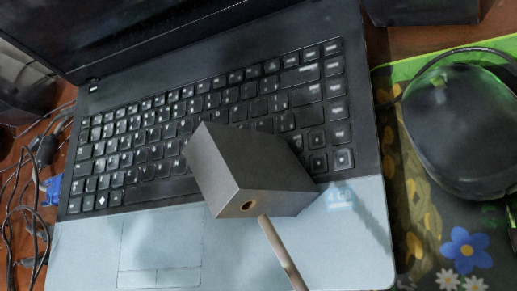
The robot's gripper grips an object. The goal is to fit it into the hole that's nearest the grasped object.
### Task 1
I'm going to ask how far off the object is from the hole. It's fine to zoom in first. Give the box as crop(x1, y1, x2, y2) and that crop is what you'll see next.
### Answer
crop(210, 160, 320, 270)
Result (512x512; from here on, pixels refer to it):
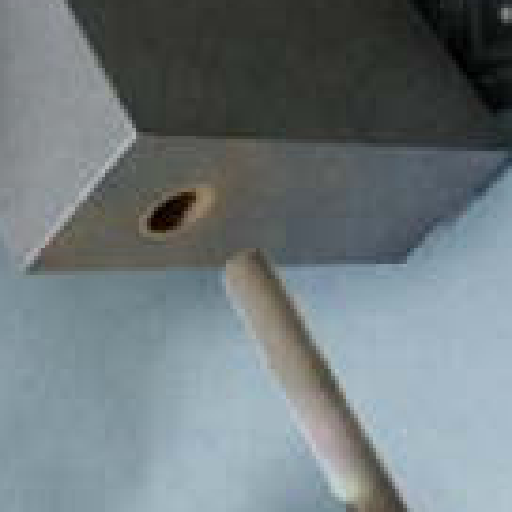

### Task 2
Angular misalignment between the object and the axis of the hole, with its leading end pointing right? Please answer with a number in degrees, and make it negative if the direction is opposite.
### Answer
+1

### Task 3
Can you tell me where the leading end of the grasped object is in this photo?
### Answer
(241, 261)

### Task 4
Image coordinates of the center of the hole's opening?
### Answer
(177, 211)

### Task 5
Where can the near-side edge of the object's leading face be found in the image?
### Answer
(236, 251)

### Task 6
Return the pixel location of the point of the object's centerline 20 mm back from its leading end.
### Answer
(315, 397)

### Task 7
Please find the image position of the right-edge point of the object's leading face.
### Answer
(264, 248)

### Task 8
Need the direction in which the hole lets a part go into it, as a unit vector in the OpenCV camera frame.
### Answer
[-0.44, -0.71, 0.55]

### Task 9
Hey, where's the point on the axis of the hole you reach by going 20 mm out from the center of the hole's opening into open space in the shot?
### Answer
(247, 340)

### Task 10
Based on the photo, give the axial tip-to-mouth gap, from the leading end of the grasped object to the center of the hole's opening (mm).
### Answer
11.4

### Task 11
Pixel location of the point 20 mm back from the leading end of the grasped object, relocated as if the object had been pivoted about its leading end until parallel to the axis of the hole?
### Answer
(317, 397)

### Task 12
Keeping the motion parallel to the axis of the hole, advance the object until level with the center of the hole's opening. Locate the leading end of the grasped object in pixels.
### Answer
(201, 189)
